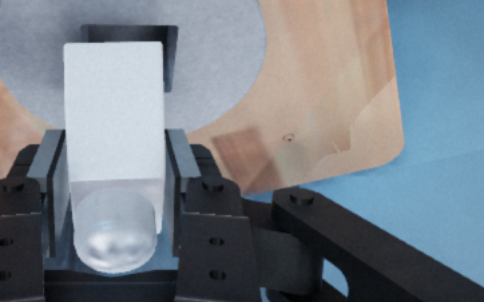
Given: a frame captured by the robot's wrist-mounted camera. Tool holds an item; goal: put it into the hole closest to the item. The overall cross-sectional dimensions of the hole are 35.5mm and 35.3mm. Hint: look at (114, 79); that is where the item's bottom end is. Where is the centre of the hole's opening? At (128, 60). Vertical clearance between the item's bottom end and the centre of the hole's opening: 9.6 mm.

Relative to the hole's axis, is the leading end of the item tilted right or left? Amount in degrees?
0.6 degrees left

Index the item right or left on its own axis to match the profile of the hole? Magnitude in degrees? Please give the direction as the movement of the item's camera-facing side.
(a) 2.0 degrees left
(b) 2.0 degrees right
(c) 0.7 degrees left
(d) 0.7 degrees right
b

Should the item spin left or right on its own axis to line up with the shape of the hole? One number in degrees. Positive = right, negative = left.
2.0

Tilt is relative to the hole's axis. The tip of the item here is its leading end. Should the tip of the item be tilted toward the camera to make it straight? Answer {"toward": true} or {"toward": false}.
{"toward": true}

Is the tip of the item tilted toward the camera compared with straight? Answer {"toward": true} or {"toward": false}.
{"toward": false}

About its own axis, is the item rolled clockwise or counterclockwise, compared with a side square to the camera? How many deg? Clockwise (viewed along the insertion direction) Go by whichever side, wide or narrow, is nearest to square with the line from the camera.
2.3 degrees counterclockwise

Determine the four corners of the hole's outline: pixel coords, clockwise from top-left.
(80, 24), (178, 25), (171, 92), (84, 92)

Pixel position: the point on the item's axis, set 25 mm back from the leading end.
(114, 127)

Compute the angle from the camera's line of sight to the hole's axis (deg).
43.1

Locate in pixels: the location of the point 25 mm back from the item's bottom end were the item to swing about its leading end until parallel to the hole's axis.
(113, 132)

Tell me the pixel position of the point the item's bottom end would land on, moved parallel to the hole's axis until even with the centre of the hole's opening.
(114, 61)
